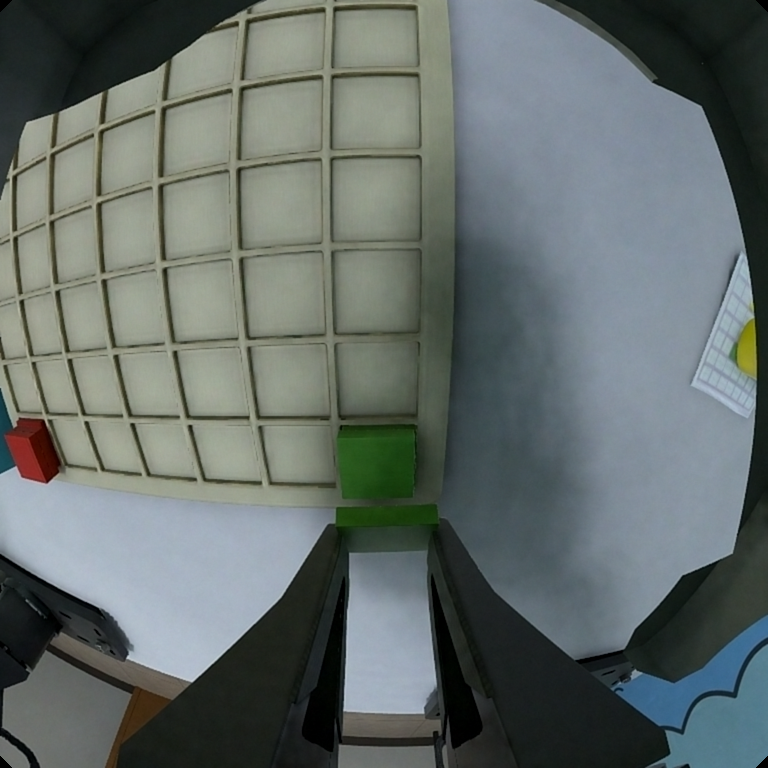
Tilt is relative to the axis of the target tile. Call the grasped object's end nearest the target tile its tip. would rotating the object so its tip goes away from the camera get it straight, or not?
yes

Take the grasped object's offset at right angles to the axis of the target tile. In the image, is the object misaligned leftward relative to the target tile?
No

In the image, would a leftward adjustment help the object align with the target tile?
Yes

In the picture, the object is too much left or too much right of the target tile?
Too much right
